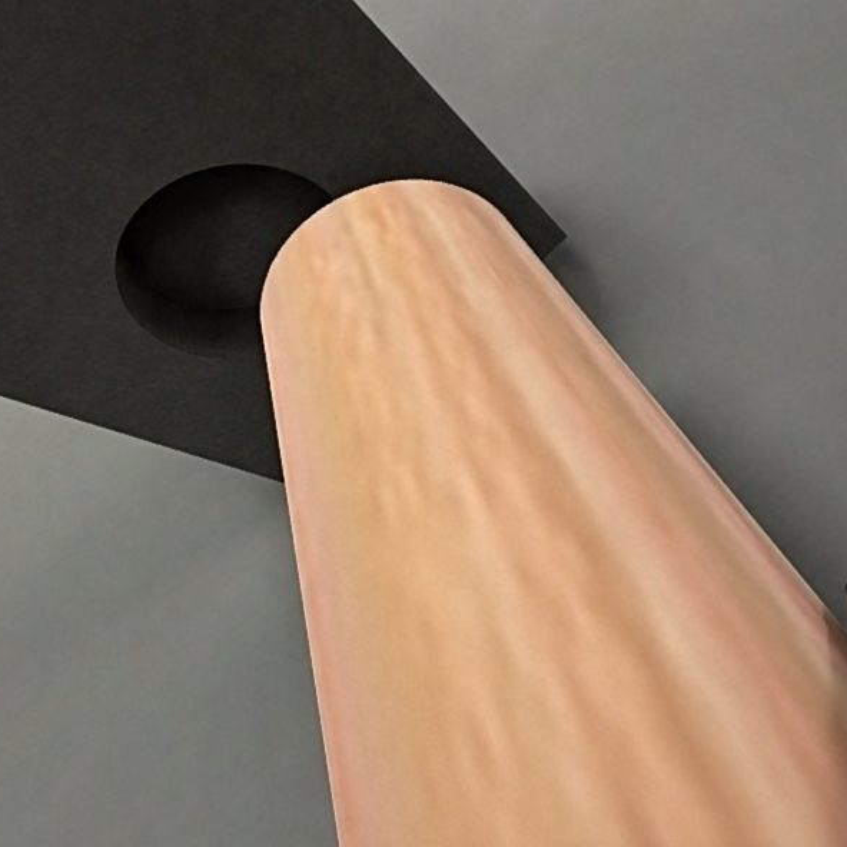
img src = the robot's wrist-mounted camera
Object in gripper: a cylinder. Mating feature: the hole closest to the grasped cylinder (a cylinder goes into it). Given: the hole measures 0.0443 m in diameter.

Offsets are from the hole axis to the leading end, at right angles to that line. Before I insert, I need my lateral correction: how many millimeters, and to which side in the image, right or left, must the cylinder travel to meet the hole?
22.4 mm, left

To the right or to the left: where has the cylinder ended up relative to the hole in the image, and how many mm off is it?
To the right, 22.4 mm

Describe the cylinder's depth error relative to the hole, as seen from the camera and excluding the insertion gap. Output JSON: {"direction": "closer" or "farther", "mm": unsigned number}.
{"direction": "closer", "mm": 4.1}

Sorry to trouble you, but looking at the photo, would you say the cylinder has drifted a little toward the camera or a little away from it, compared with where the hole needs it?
toward

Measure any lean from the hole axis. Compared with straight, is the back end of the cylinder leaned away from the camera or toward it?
Toward the camera

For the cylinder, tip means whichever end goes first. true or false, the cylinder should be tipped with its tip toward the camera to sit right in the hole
true

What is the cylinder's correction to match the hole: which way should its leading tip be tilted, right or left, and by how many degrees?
Left, 4 degrees
